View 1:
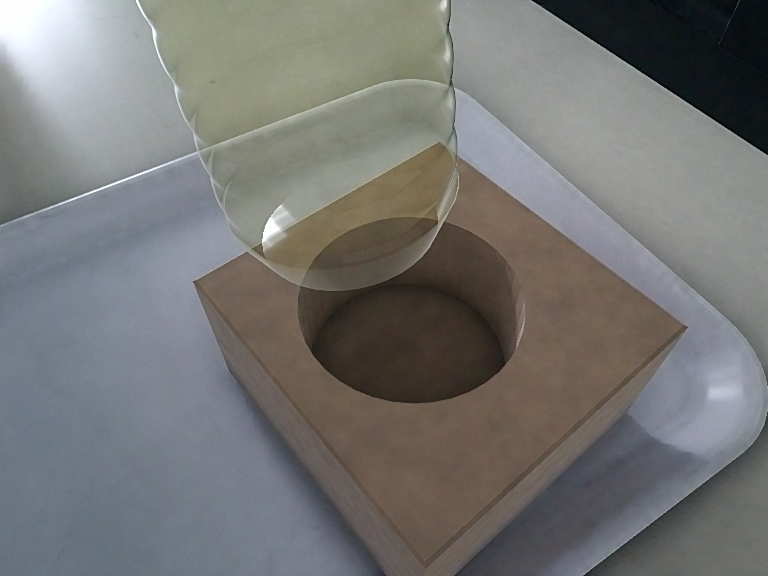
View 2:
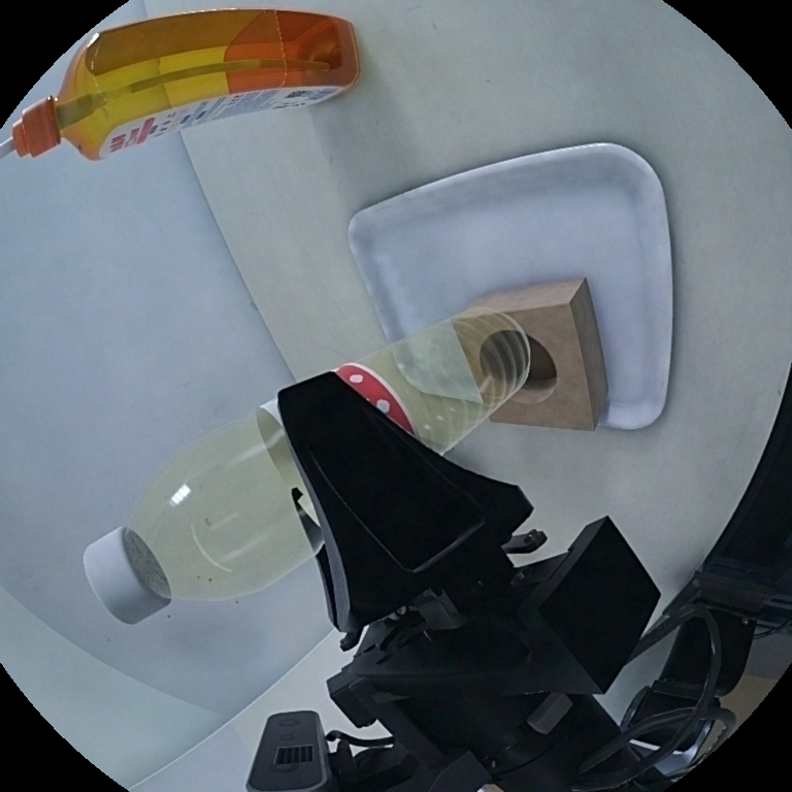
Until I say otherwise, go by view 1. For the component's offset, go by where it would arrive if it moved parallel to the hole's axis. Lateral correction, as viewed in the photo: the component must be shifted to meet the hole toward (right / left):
Right
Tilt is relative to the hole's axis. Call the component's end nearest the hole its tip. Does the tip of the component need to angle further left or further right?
Further left
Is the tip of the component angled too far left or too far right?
Too far right
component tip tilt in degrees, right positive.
7
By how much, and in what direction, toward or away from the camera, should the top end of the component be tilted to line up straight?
7° toward the camera
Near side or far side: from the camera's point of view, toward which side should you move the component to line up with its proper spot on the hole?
Near side
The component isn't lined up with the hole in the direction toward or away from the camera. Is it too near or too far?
Too far
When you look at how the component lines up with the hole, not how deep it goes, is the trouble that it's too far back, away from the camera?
Yes
